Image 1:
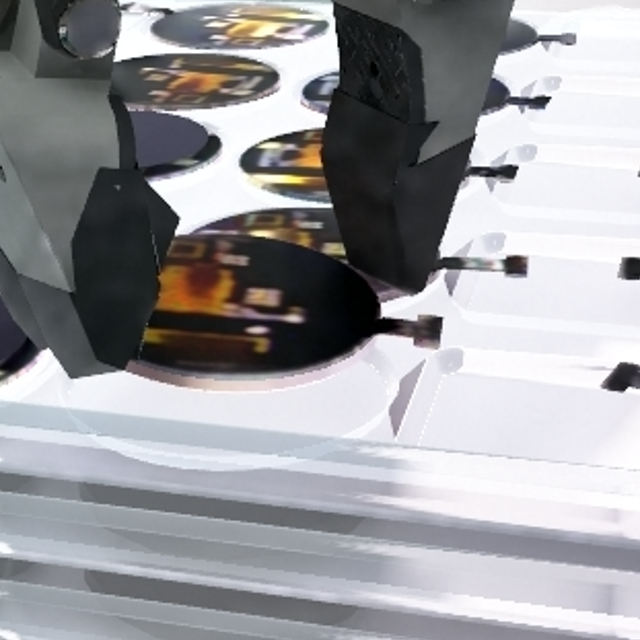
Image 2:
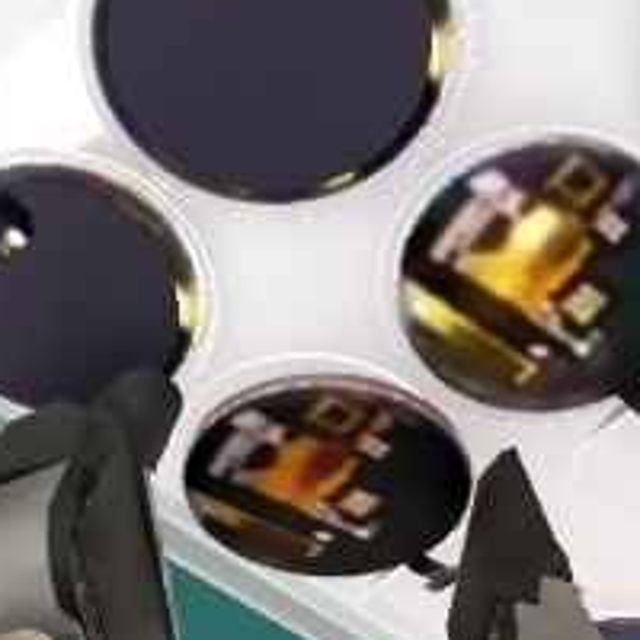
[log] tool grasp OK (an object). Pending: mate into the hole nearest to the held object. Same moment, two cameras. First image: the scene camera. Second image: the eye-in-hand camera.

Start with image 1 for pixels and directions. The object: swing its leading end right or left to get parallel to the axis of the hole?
right

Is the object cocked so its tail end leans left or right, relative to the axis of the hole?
right
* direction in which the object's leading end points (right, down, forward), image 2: [0.05, -0.74, 0.66]

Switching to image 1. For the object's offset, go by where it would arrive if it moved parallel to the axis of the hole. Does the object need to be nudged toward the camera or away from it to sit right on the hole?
Toward it

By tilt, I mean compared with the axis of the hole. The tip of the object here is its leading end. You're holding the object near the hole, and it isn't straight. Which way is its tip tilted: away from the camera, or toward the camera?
away

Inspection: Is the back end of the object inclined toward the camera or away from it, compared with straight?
The back end is inclined 4.9° toward the camera.
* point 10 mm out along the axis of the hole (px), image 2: (307, 520)
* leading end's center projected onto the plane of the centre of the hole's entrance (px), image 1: (226, 358)
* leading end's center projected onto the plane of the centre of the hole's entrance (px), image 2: (328, 452)
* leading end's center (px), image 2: (327, 479)
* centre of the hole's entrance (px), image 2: (310, 478)
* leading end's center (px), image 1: (225, 317)
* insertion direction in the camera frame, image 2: [0.07, -0.67, 0.74]
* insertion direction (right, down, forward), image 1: [0.04, 0.90, 0.44]
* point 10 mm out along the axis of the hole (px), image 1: (225, 314)
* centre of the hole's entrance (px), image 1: (226, 377)

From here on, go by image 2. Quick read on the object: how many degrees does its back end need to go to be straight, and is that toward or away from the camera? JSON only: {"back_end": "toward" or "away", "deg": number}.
{"back_end": "toward", "deg": 5.8}

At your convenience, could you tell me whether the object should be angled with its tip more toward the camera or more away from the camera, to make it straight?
Away
